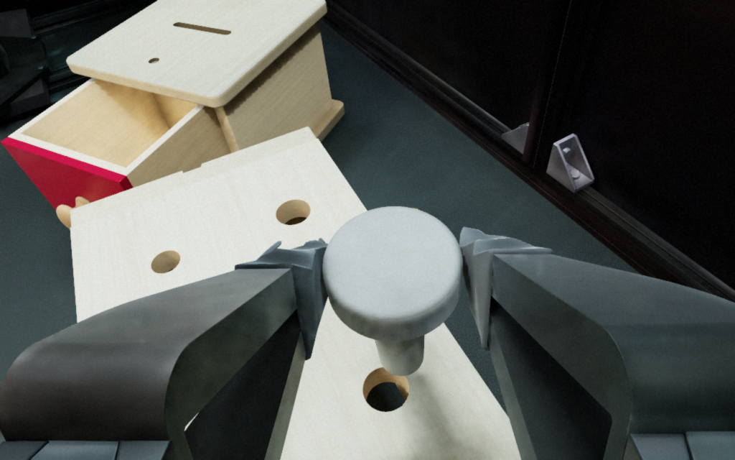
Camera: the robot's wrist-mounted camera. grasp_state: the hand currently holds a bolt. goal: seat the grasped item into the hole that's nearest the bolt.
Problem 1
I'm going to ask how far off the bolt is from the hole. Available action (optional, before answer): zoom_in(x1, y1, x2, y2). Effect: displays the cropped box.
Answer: zoom_in(300, 260, 500, 460)
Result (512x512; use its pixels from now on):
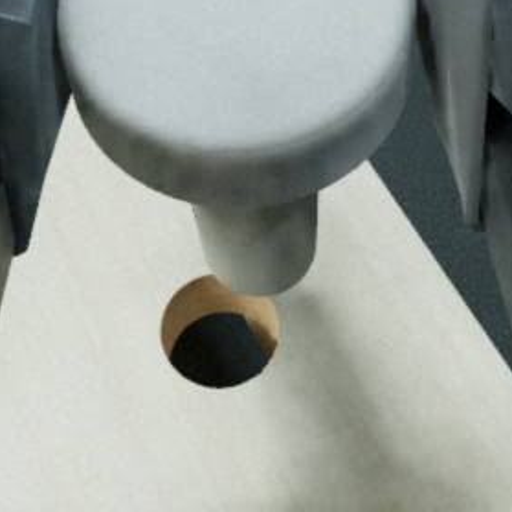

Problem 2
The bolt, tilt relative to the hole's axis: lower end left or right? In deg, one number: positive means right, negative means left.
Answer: 0.8

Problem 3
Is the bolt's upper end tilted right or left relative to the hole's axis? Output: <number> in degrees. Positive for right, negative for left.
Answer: -0.8

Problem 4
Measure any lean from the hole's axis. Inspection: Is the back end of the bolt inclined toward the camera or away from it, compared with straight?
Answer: The back end is inclined 3.0° toward the camera.

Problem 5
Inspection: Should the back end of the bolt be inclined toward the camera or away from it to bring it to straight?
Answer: The back end should be inclined 3.0° away from the camera.

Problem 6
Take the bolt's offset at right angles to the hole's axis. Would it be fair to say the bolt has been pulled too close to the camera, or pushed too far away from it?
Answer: pushed
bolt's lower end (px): (259, 243)
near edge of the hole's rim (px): (224, 388)
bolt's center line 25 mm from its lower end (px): (249, 148)
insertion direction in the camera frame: [0.09, 0.66, 0.75]
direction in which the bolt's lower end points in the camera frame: [0.10, 0.62, 0.78]
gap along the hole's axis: 12.3 mm
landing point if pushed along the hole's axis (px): (262, 286)
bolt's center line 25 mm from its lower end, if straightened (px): (251, 137)
